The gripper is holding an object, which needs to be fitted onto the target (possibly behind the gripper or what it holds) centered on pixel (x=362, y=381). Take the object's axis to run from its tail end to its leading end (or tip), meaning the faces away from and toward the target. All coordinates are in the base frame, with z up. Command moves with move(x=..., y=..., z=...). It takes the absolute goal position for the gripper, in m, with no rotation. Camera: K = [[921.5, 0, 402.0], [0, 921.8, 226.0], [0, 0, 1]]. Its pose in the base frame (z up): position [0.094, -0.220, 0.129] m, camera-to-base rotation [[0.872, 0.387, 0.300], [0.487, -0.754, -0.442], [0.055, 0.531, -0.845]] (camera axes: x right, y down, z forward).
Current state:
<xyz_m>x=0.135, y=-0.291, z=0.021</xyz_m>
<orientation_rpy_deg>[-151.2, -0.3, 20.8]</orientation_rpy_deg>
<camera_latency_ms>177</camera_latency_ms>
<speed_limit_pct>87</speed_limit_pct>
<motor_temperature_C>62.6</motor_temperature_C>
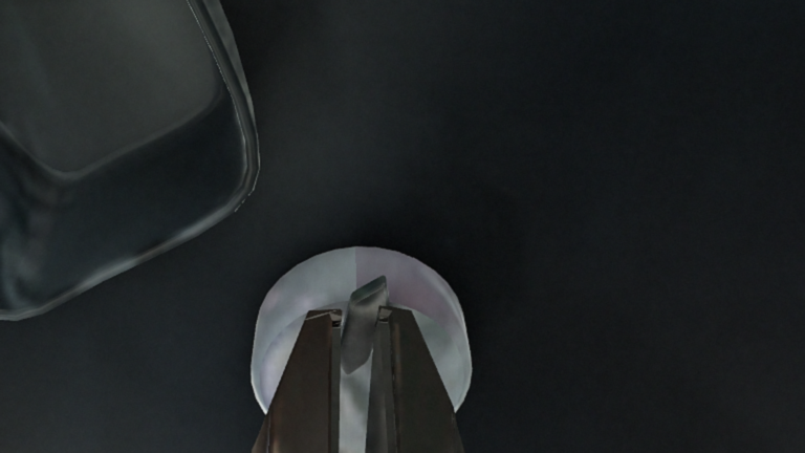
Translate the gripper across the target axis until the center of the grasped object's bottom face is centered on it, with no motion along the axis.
move(x=0.143, y=-0.306, z=0.021)
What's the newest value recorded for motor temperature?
62.6 C
